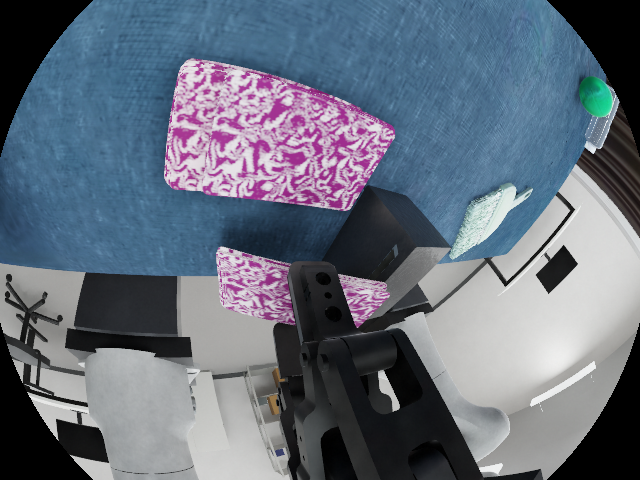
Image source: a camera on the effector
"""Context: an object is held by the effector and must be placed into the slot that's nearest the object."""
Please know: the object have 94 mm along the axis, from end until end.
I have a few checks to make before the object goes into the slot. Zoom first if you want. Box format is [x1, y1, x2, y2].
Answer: [160, 160, 480, 480]
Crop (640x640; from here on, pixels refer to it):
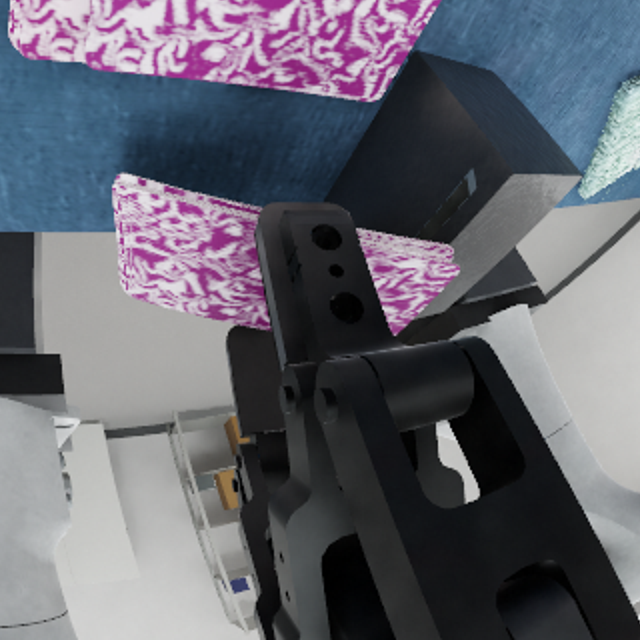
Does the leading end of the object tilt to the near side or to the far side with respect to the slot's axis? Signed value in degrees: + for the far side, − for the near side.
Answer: -18
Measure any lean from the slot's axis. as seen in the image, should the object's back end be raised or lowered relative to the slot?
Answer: it should be lowered.
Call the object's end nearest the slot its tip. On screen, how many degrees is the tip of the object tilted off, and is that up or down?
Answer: 17°, down
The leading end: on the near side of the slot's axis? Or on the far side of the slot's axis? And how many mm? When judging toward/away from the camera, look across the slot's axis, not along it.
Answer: Near side, 1.6 mm
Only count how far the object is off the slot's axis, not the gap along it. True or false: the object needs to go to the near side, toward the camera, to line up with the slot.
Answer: False
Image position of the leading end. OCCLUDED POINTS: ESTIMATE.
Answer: [420, 308]
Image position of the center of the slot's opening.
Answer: [415, 246]
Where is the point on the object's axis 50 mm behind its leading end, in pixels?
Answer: [260, 280]
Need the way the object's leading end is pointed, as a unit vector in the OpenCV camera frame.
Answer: [0.96, 0.23, 0.15]
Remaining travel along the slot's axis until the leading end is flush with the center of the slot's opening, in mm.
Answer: 3.3 mm
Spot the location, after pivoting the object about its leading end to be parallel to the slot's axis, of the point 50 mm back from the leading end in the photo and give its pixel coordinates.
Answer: [272, 336]
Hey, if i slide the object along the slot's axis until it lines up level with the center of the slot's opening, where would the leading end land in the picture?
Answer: [428, 307]
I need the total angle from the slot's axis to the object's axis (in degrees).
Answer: 25°
